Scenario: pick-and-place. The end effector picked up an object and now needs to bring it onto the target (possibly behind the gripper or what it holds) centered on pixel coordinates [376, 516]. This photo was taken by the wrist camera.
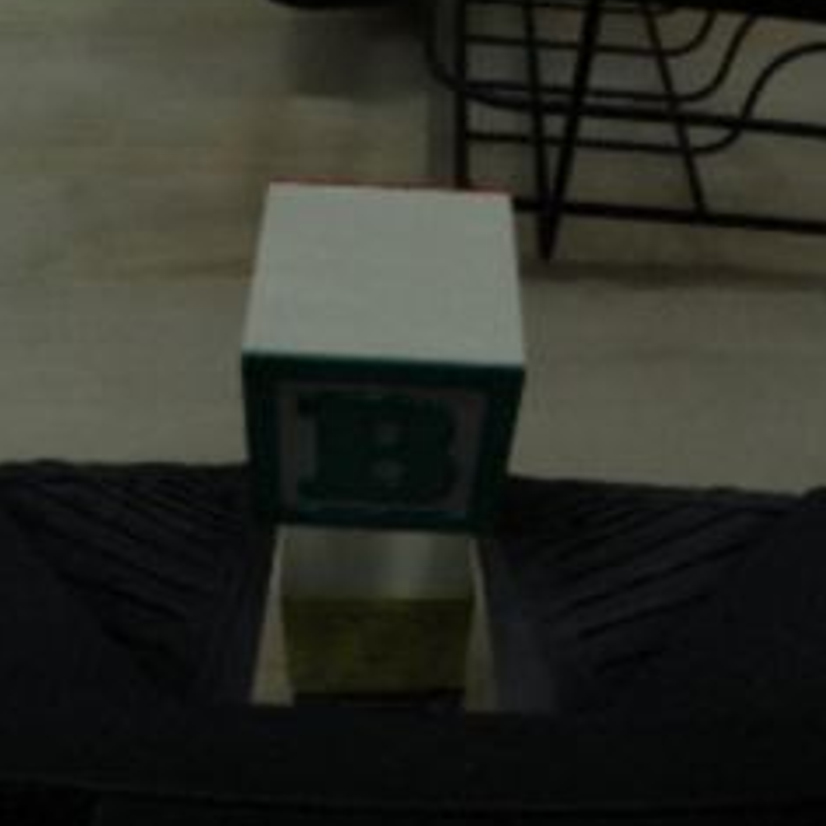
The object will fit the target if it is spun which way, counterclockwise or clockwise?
counterclockwise

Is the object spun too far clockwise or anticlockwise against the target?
clockwise

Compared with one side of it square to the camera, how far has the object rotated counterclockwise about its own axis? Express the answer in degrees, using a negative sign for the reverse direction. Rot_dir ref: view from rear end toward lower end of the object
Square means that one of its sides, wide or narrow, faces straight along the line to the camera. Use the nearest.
+1

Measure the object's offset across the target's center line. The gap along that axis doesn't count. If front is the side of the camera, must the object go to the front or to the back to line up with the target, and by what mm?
To the back, 9.5 mm.

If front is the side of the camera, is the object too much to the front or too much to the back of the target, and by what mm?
Too much to the front, 9.5 mm.

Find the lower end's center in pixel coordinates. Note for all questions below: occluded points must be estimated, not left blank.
(377, 436)

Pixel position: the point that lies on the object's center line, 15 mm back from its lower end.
(382, 354)

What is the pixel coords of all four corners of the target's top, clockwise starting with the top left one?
(284, 441), (464, 440), (478, 598), (278, 600)

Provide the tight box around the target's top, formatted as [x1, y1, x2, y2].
[278, 440, 478, 600]

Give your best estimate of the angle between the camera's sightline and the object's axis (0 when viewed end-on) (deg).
40

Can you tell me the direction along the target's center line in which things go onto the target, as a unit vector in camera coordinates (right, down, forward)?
[0.00, 0.70, 0.71]

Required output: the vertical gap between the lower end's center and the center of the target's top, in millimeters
31.0

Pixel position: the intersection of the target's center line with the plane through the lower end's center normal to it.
(379, 381)

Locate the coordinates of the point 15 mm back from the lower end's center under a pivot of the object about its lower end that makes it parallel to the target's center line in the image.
(378, 355)

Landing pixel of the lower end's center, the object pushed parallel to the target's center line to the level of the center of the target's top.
(373, 567)
